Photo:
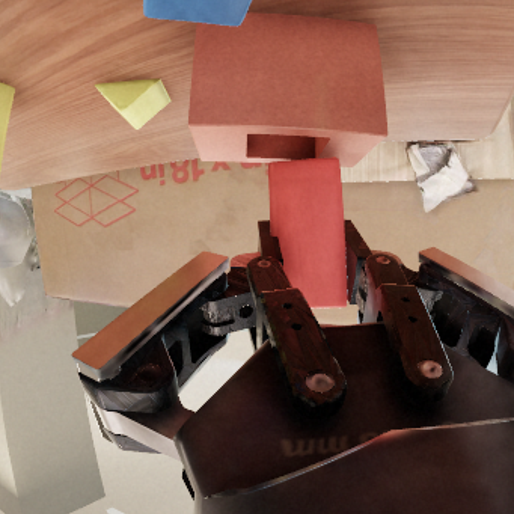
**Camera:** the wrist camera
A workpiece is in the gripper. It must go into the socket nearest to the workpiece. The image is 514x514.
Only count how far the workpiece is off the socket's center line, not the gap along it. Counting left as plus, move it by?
8.8 mm
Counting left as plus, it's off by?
-8.8 mm
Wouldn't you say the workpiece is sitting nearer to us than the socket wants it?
No
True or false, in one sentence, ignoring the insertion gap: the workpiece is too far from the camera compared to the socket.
True, it is too far from the camera.
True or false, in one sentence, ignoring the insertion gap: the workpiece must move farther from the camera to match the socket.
False, it must not move farther from the camera.
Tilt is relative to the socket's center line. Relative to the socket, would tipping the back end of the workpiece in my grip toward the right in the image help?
No
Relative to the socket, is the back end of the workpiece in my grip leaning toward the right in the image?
Yes
